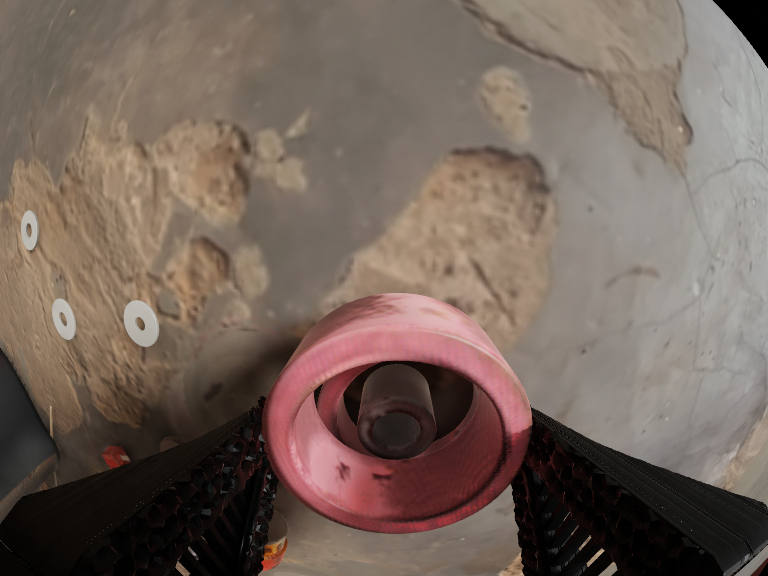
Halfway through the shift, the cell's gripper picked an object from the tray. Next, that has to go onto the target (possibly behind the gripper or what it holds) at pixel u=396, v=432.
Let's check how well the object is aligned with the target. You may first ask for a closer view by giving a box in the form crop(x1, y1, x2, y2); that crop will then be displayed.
crop(250, 230, 550, 530)
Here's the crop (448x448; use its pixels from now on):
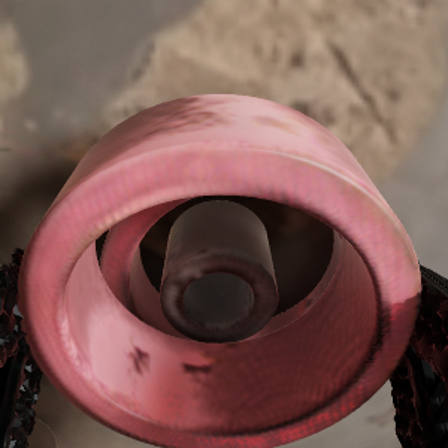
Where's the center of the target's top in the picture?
(218, 302)
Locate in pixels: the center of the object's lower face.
(218, 250)
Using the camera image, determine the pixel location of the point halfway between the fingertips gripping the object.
(219, 286)
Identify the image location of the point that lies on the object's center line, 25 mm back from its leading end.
(219, 324)
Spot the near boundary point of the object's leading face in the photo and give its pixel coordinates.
(215, 92)
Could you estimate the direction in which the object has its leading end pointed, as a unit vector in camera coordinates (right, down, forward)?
[0.03, -0.23, 0.97]
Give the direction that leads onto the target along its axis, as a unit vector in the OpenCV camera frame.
[0.02, -0.22, 0.97]
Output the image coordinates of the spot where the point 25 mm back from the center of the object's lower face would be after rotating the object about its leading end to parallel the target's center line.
(219, 323)
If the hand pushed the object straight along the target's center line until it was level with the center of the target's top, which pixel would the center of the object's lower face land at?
(218, 244)
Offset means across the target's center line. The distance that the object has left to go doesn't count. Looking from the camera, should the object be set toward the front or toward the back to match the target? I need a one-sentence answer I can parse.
It should be set toward the back.
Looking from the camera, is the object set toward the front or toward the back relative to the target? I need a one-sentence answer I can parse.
It is set toward the front.
